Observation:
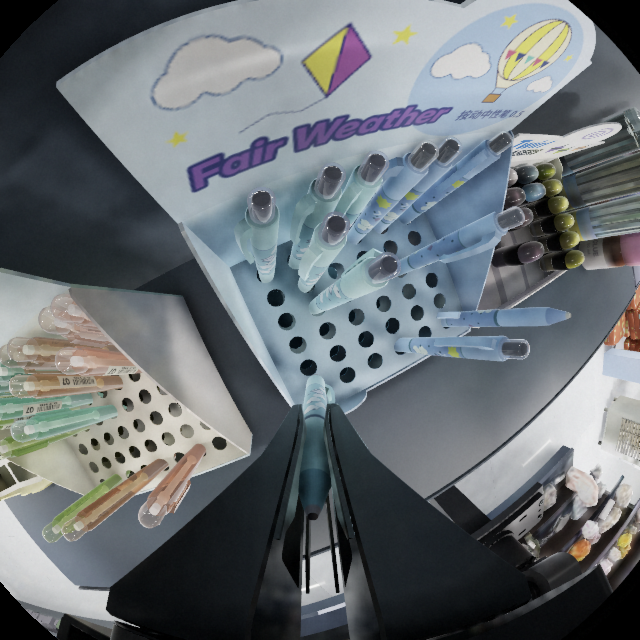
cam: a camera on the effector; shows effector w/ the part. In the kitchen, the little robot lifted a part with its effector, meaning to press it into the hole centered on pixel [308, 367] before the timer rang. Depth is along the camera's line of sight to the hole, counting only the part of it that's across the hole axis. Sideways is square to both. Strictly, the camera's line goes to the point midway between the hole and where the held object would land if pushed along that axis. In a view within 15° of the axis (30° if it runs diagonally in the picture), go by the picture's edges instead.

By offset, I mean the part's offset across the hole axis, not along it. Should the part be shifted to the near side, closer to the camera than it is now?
Yes
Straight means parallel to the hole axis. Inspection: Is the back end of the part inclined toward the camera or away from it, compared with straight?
The back end is inclined 6.8° toward the camera.
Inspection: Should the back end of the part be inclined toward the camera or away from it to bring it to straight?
The back end should be inclined 6.8° away from the camera.
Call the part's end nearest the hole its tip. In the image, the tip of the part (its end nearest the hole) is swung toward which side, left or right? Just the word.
right
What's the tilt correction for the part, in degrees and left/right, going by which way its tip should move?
6.0° left
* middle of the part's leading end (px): (315, 379)
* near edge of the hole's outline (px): (304, 360)
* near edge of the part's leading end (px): (312, 374)
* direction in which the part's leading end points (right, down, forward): [-0.01, 0.00, 1.00]
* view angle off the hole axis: 14.4°
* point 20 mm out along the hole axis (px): (312, 375)
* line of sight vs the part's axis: 11.9°
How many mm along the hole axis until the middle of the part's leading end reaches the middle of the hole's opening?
Hard to tell from nearly end-on: probably 0 to 6 mm. A look from the side would help.
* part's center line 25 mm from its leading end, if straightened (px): (321, 390)
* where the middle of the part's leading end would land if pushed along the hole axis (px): (315, 378)
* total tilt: 9.0°
